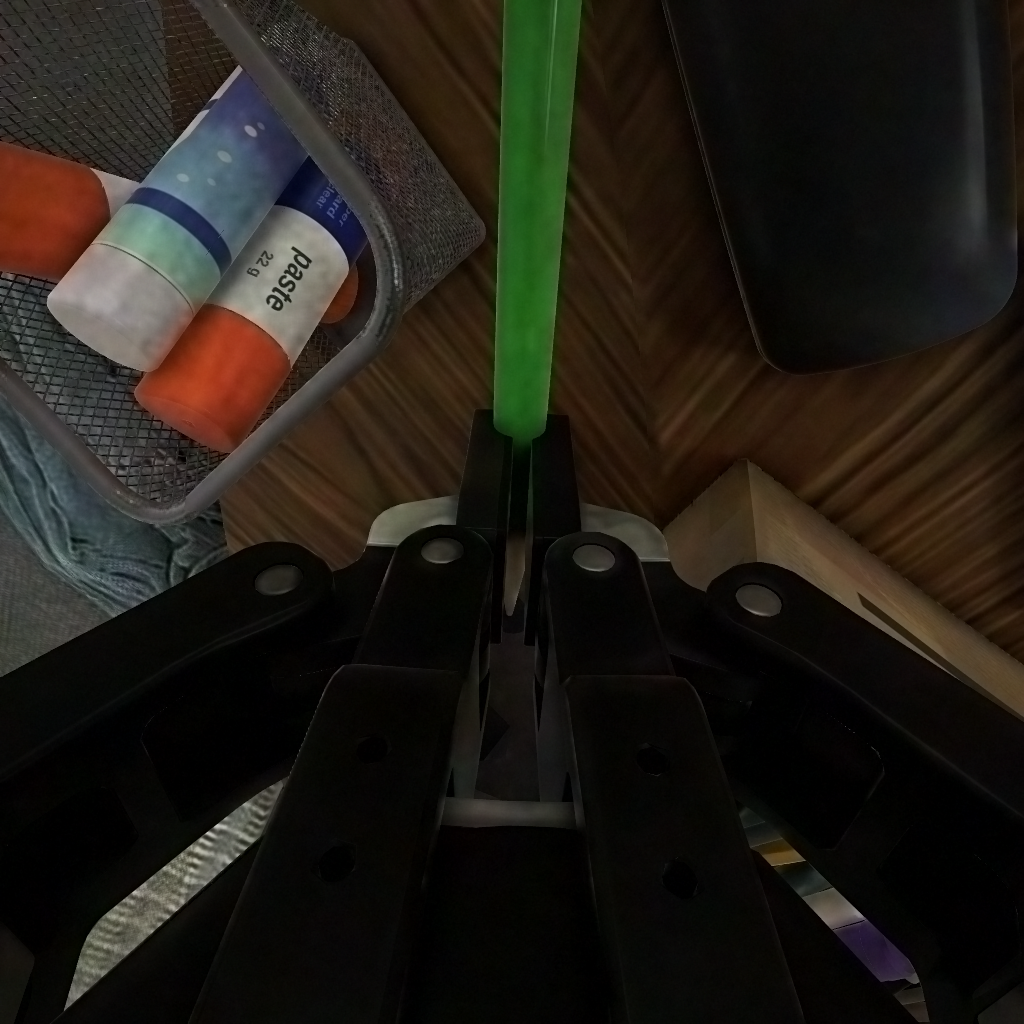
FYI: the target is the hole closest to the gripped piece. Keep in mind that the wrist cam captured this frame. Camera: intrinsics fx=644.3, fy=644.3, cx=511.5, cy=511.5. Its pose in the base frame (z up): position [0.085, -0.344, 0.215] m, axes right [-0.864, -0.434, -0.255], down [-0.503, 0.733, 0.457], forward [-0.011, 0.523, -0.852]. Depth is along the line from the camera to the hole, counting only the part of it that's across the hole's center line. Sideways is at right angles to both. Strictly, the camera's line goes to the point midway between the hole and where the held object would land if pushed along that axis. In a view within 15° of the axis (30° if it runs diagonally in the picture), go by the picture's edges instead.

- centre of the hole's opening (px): [502, 608]
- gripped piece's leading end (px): [509, 613]
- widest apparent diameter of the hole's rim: 62 px
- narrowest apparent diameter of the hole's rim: 40 px
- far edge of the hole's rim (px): [512, 592]
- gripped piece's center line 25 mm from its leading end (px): [514, 515]
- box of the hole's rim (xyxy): [473, 585, 530, 633]
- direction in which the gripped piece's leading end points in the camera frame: [-0.04, 0.82, 0.57]
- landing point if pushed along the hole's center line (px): [503, 622]

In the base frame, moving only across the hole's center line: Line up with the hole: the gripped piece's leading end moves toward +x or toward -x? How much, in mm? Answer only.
+x, 1 mm

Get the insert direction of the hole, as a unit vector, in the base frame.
[0.00, 1.00, 0.00]

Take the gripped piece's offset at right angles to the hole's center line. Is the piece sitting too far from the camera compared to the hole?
No

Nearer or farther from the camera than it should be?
nearer

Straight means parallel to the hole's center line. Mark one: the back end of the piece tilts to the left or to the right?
left

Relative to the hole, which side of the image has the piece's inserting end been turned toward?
Right

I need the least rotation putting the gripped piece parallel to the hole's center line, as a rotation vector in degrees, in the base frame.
[6, 0, -23]

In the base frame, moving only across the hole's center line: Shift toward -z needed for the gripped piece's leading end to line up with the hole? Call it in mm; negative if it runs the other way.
4

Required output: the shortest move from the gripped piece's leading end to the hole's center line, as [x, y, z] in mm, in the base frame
[1.5, 0.0, -3.7]
